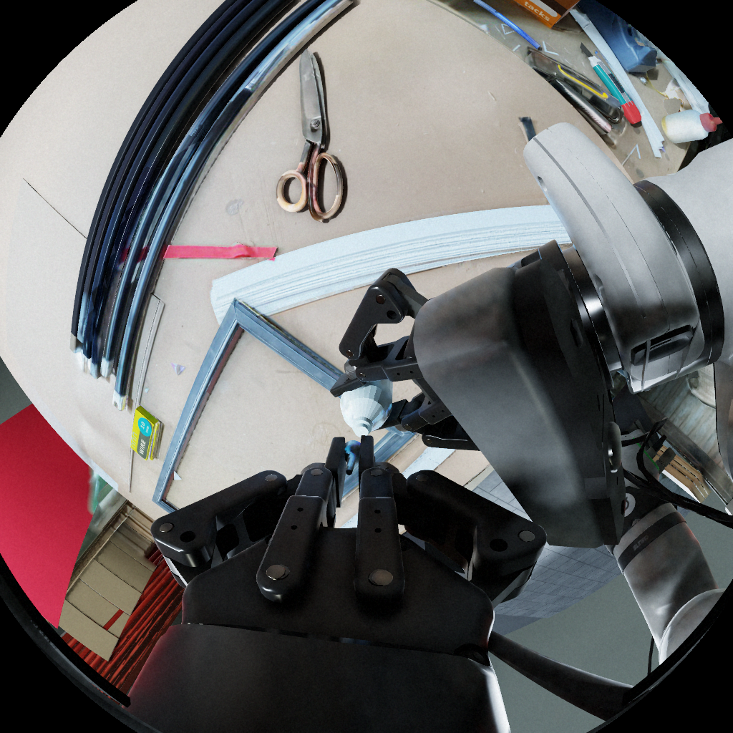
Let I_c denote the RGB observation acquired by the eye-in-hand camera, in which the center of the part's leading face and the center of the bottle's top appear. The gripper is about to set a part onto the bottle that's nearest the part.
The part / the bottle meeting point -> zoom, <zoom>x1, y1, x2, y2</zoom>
<zoom>280, 360, 430, 510</zoom>
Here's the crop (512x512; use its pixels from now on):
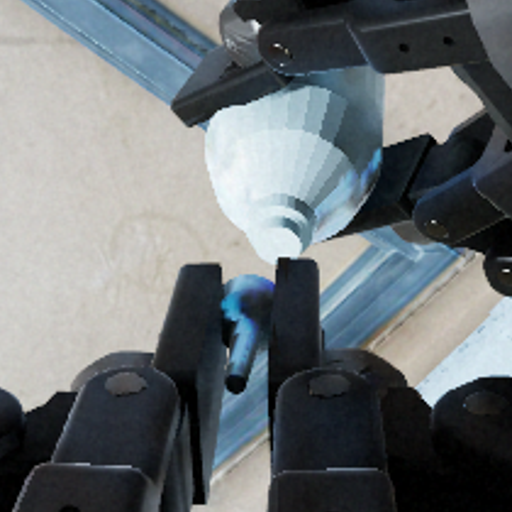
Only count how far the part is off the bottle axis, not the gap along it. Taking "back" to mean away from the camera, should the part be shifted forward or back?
back
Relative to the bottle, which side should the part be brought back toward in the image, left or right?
Right
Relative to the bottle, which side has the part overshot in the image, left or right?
Left
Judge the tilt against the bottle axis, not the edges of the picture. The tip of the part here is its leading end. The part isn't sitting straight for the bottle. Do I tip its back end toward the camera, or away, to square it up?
Away
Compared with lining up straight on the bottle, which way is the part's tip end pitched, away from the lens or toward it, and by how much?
Away from the lens, 22°
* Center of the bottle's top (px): (277, 246)
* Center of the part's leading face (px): (250, 311)
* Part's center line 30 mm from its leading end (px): (233, 377)
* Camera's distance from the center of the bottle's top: 19.6 cm
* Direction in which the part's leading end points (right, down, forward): [0.04, -0.02, 1.00]
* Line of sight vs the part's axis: 18 degrees
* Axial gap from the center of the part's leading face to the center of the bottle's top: 28.2 mm
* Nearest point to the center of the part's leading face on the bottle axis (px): (265, 342)
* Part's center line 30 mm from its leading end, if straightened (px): (230, 443)
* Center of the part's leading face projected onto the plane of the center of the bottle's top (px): (265, 216)
